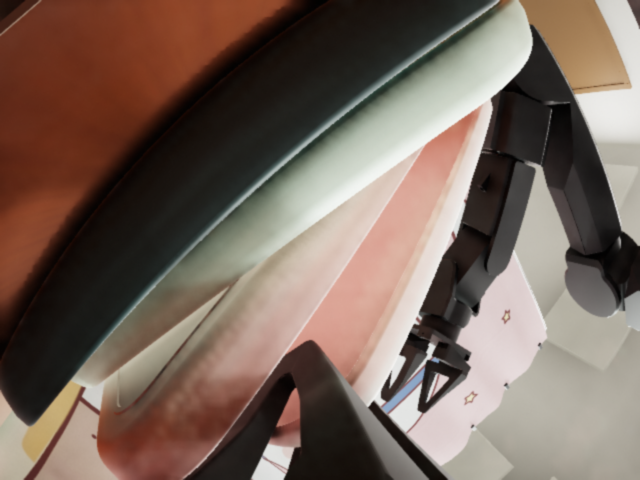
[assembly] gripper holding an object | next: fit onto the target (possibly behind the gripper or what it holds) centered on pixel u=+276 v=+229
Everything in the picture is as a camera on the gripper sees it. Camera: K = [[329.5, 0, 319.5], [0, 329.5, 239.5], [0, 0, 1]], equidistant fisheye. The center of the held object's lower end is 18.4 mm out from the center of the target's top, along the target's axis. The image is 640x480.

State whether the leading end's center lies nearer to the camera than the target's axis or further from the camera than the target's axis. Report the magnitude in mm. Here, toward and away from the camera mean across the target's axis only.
Unclear from this view: probably between 7.0 mm further and 17.0 mm further. I'd look again from closer, or from another side.

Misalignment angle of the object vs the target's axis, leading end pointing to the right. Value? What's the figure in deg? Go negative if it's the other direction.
-1

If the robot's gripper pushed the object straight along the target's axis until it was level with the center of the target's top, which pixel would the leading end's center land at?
(309, 191)

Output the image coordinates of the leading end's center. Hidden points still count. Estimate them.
(330, 215)

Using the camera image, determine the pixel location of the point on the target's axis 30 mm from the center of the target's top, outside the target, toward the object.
(313, 269)

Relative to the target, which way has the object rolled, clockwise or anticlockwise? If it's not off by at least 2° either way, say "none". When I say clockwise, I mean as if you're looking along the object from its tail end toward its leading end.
clockwise

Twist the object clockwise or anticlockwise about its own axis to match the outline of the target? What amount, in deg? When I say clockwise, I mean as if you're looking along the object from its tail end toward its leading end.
3° anticlockwise
